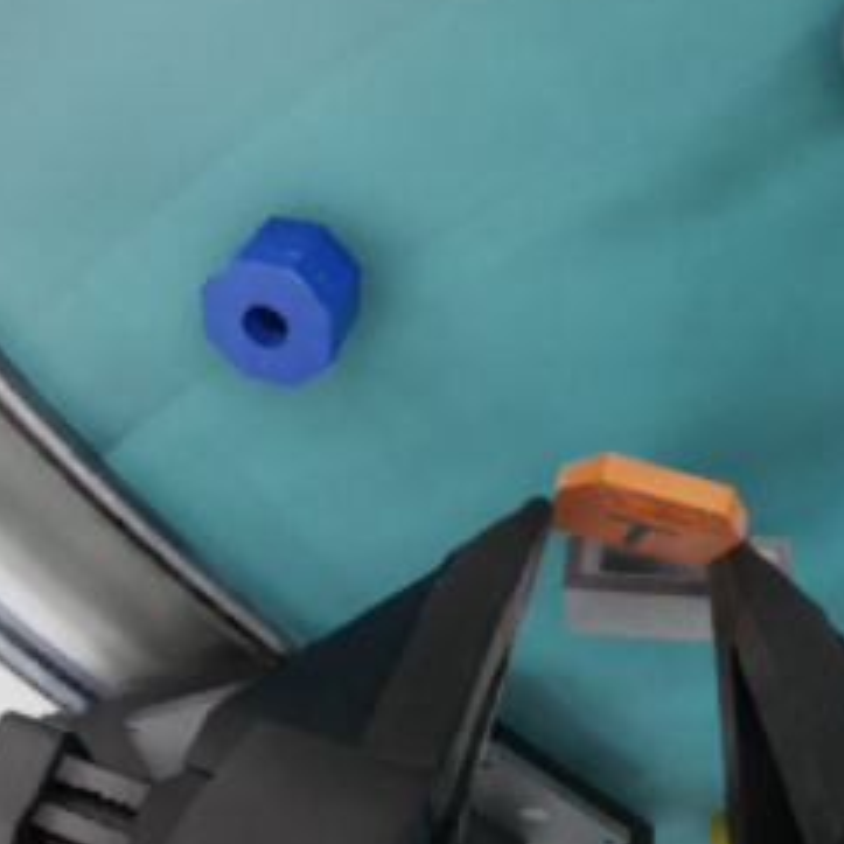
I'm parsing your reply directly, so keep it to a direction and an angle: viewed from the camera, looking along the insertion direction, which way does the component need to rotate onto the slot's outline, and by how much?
counterclockwise 11°

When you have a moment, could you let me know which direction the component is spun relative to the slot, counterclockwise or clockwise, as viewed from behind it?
Clockwise

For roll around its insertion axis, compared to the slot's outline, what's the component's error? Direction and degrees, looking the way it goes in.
Clockwise 11°

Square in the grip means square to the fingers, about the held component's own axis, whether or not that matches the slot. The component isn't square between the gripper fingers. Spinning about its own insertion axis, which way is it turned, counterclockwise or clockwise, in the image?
clockwise

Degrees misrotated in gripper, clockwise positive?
+7°

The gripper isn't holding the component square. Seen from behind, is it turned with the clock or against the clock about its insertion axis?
It's turned with the clock.

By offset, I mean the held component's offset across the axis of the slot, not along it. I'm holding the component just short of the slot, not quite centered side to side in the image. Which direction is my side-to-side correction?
Rightward.

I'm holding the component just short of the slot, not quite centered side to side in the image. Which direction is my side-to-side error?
Leftward.

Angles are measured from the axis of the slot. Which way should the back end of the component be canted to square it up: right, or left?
It should be canted left.

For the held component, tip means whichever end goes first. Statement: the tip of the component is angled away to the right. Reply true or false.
false

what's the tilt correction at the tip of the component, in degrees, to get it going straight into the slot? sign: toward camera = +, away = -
+7°

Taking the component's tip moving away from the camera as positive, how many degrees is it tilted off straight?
7°
